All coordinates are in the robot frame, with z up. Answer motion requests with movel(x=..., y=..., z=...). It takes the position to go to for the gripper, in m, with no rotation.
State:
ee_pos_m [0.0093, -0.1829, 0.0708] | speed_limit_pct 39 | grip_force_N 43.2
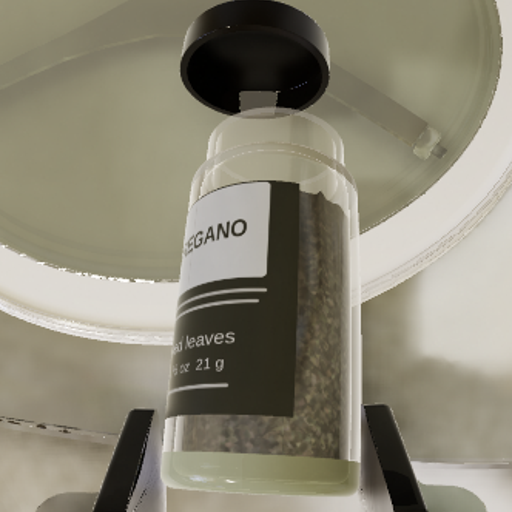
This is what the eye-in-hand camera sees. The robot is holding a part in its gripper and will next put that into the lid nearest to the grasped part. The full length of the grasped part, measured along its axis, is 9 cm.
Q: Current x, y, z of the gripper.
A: [0.0093, -0.1829, 0.0708]
